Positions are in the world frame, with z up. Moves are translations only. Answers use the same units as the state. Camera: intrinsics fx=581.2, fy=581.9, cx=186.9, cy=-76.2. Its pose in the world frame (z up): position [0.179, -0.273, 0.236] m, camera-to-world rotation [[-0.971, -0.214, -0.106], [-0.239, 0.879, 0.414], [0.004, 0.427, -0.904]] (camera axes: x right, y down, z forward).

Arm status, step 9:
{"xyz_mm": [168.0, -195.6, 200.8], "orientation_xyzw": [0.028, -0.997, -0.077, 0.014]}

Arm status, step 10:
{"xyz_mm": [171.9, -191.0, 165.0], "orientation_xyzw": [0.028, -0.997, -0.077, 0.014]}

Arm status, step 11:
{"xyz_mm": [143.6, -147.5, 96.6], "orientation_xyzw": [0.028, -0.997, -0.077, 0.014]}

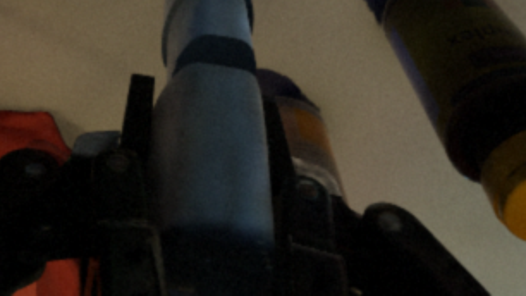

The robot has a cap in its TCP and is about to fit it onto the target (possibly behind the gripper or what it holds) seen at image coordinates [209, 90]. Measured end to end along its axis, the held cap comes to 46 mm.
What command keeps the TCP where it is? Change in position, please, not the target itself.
[0.0, 0.0, 0.0]
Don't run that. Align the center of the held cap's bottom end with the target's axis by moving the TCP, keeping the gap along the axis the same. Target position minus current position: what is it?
[-1.5, -2.0, 0.0]
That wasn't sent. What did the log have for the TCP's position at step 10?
[171.9, -191.0, 165.0]
